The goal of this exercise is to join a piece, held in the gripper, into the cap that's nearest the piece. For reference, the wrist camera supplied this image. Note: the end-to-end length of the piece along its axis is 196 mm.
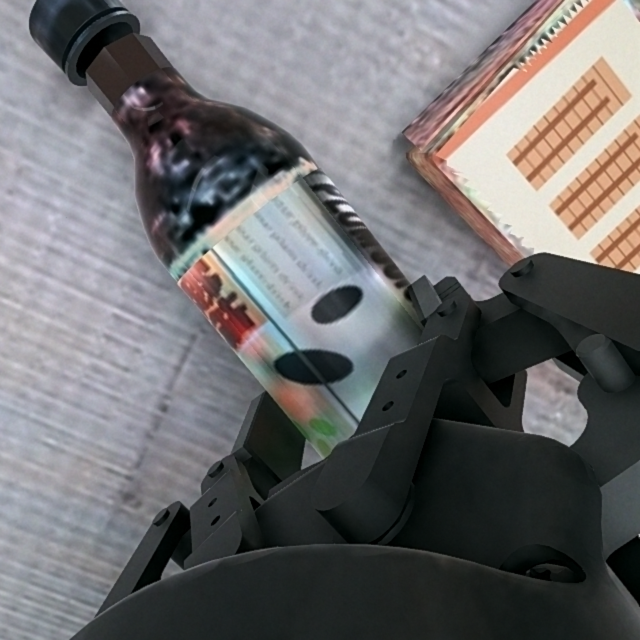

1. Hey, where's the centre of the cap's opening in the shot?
(105, 51)

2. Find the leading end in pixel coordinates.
(118, 62)

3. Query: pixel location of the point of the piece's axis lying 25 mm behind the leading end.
(171, 128)

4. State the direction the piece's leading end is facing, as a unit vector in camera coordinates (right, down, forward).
[-0.62, -0.77, -0.15]

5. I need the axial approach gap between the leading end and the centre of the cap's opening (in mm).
11.4

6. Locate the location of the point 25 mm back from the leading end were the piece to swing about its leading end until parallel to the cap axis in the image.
(176, 125)

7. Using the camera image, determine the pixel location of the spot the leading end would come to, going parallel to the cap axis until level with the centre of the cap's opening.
(91, 32)

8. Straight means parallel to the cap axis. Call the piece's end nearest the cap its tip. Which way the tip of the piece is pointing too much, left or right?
It points too much to the right.

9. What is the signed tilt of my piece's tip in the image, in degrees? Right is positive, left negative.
4°

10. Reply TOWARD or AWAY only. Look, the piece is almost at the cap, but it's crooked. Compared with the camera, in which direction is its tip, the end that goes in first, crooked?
AWAY

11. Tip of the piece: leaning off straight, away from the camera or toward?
Away

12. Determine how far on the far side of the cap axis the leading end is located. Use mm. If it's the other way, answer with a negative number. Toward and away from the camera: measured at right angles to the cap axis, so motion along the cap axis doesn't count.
-14.4
